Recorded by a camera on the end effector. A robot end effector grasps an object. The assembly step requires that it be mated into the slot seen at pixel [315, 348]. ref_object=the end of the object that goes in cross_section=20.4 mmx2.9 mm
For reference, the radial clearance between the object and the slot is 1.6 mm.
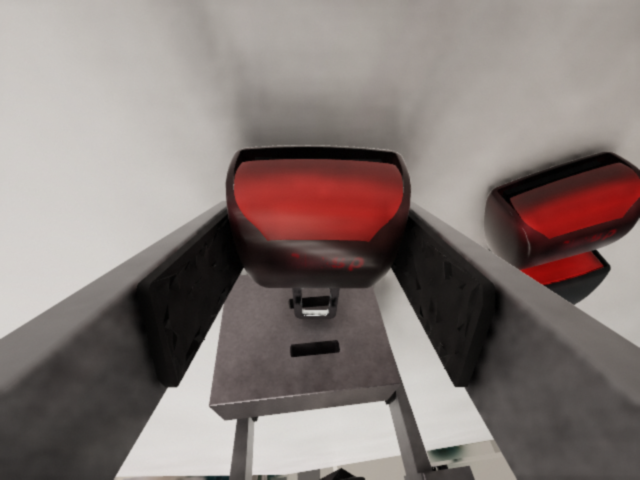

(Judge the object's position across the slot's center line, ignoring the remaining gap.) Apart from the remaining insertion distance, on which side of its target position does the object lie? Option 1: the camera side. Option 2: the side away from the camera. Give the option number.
2
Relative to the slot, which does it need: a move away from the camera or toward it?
toward
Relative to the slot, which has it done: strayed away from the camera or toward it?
away
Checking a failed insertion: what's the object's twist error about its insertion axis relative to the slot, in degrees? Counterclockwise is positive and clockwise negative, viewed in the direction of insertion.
-6°
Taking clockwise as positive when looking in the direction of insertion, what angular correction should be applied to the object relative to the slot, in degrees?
-6°
